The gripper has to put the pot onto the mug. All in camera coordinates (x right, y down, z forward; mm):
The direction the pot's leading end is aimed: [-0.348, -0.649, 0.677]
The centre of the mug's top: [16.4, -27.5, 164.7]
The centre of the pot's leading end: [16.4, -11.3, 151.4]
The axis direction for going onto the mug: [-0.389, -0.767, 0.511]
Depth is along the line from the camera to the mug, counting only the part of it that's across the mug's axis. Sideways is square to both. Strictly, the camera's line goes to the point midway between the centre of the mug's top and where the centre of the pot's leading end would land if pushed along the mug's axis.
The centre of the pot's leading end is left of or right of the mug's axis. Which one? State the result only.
left
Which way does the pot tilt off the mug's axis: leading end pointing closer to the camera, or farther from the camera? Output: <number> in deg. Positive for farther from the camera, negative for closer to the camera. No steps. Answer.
12
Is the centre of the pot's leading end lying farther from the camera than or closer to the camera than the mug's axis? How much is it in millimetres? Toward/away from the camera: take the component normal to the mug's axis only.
5.2 mm closer
